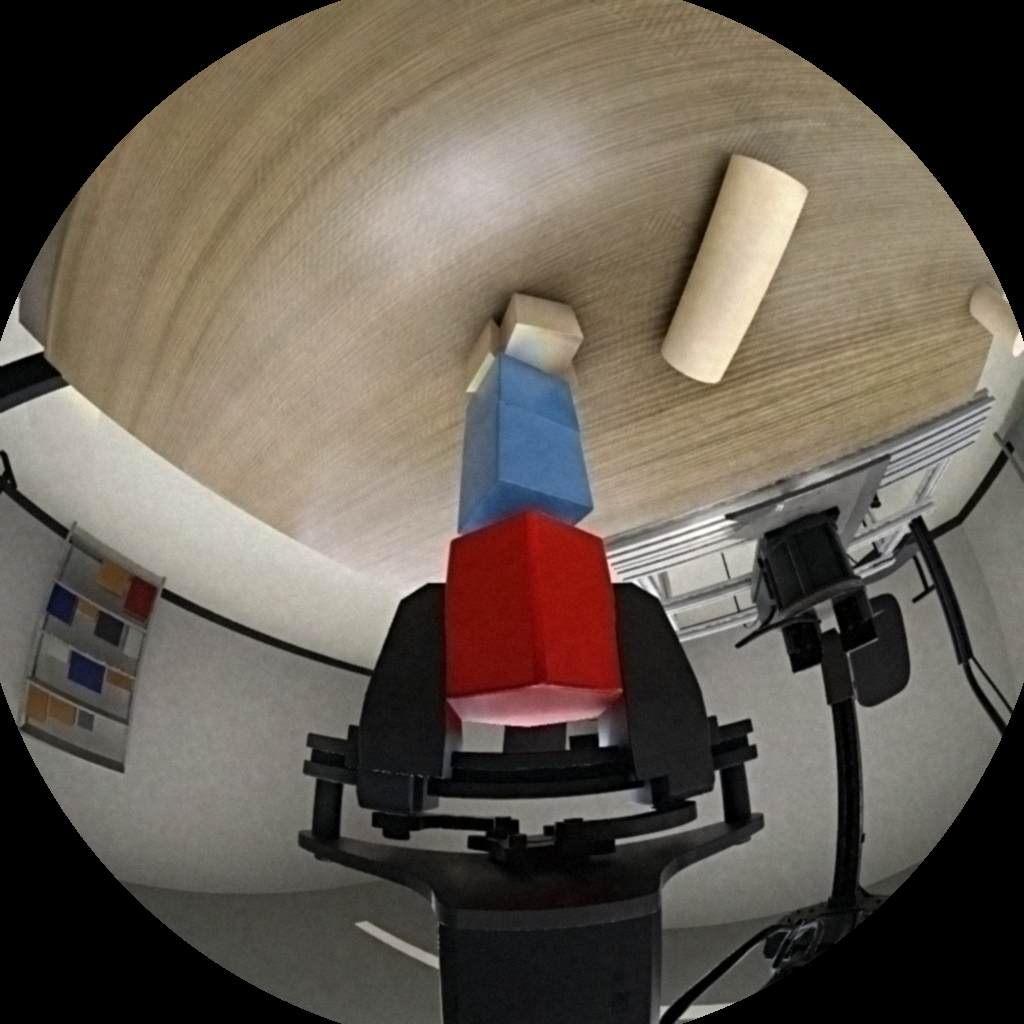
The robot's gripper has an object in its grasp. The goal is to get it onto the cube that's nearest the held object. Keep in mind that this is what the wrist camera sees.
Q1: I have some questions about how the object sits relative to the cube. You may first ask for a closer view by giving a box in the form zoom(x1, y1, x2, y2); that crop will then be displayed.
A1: zoom(320, 410, 730, 820)
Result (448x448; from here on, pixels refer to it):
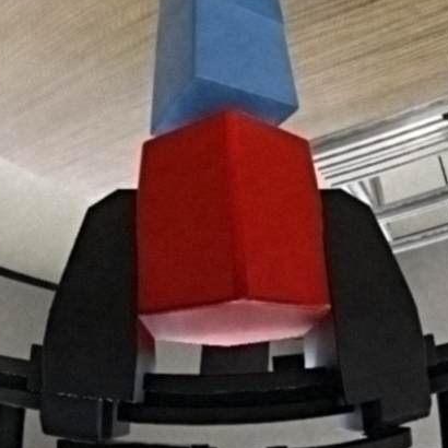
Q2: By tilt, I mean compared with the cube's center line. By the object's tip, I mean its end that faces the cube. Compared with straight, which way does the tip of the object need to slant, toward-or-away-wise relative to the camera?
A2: Toward the camera
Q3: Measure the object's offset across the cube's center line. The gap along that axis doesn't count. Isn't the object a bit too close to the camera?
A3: No
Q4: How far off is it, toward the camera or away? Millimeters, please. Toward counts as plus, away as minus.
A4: -1.9 mm
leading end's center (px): (225, 167)
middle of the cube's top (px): (222, 124)
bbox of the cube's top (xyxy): [148, 74, 302, 159]
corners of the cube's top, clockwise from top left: (193, 74), (302, 108), (242, 159), (148, 137)
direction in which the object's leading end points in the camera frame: [-0.01, -0.74, 0.67]
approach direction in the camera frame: [-0.02, -0.82, 0.58]
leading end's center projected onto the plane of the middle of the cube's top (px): (223, 127)
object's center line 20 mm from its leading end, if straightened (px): (229, 244)
